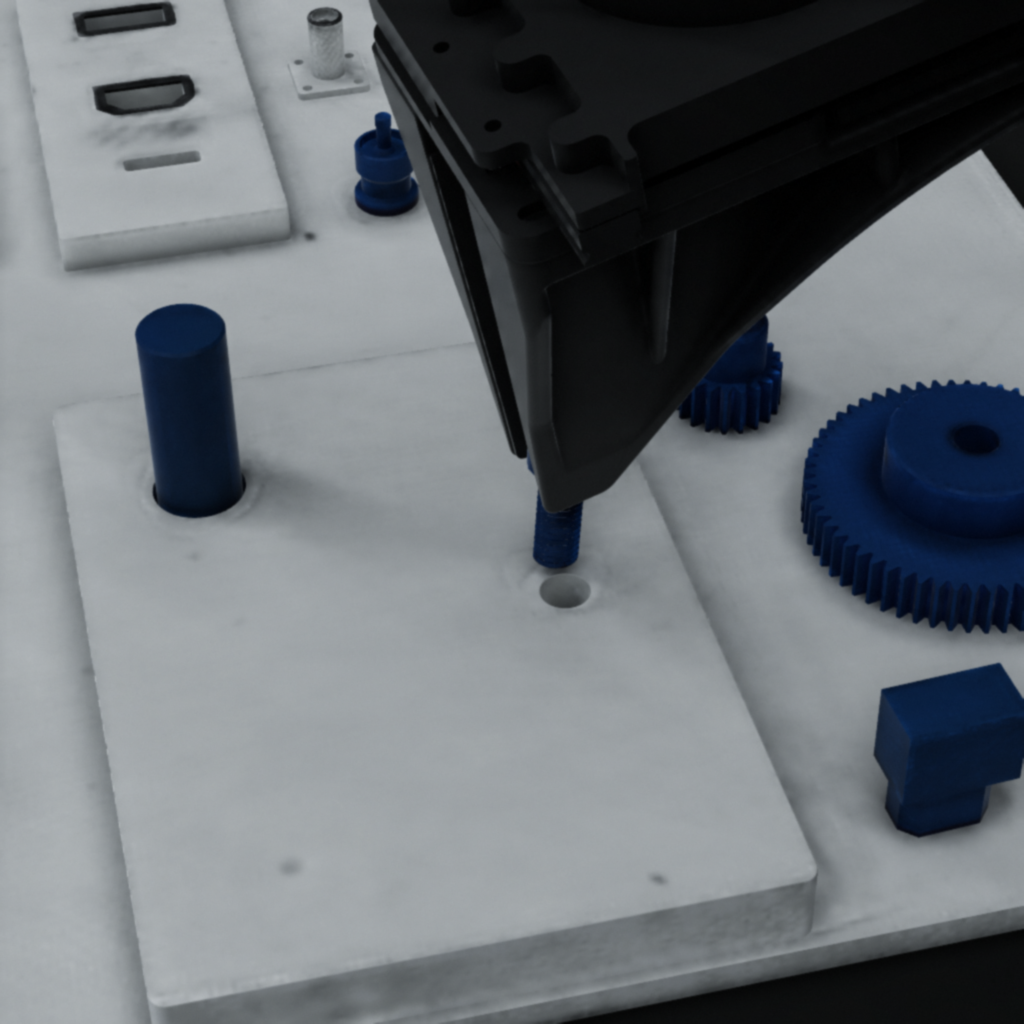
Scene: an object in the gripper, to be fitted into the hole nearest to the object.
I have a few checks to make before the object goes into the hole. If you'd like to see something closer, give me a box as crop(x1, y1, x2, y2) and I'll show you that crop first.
crop(470, 500, 640, 670)
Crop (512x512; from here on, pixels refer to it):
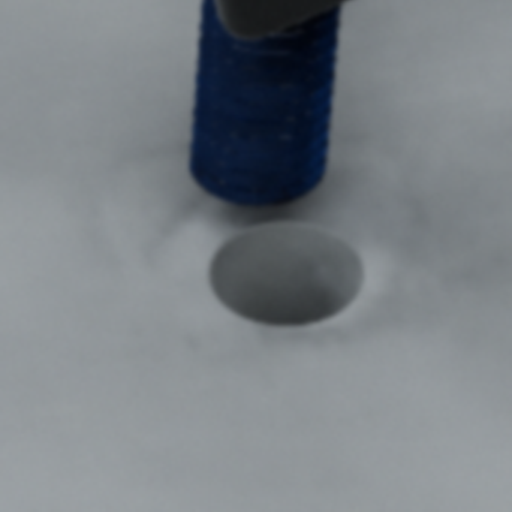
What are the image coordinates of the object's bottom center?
(257, 165)
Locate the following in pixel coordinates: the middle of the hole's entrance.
(286, 272)
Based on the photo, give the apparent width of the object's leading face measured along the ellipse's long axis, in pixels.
137 px
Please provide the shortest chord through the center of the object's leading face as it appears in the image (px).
86 px
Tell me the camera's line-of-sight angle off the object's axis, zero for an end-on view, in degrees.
51°
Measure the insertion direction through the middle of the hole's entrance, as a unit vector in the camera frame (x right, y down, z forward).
[0.01, 0.76, 0.65]
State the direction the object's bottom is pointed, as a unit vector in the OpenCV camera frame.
[-0.05, 0.78, 0.62]
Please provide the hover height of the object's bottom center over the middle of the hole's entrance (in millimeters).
2 mm
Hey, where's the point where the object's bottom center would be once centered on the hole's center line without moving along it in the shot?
(286, 241)
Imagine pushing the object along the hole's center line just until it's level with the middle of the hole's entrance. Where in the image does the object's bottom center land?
(257, 196)
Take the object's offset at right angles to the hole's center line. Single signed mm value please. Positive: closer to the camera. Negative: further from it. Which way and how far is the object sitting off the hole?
-7
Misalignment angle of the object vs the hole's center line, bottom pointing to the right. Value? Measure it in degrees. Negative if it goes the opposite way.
-4
